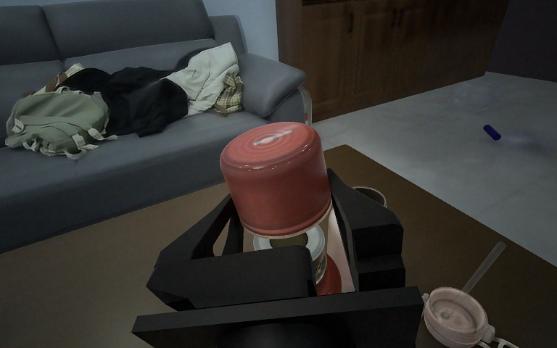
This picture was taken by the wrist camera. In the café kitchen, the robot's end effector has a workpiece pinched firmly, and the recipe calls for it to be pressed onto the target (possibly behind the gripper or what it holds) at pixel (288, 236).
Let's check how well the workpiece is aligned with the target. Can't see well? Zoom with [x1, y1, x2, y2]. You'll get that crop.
[190, 100, 380, 290]
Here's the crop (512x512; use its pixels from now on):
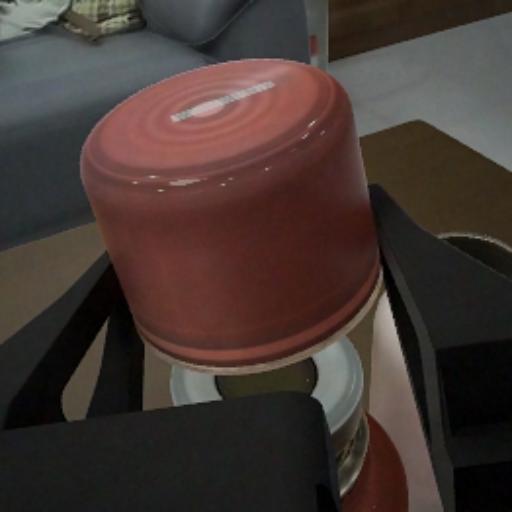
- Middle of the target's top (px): (266, 367)
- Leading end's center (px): (255, 281)
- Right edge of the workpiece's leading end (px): (380, 257)
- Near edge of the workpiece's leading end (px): (260, 373)
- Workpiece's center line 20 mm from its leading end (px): (237, 216)
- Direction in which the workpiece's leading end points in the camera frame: [0.22, 0.83, 0.52]
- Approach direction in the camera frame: [0.06, 0.84, 0.54]
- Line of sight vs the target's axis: 43.9 degrees
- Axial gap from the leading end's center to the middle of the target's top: 2.5 cm
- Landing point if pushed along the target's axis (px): (259, 352)
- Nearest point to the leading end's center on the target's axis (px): (261, 295)
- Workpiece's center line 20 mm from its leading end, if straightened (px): (251, 216)
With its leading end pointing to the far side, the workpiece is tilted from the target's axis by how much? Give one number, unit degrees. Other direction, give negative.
-1.3
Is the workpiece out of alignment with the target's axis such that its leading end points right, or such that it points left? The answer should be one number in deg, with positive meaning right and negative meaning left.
9.4
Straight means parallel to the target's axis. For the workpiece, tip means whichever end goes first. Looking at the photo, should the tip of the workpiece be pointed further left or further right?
It should be pointed further left.
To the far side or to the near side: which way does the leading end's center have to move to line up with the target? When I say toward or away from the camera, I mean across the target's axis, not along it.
Near side
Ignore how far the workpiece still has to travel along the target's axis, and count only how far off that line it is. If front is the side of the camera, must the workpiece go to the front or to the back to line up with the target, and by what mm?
To the front, 6 mm.
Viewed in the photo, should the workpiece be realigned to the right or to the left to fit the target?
Right
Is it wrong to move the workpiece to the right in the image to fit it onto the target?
No
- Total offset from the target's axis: 0.6 cm
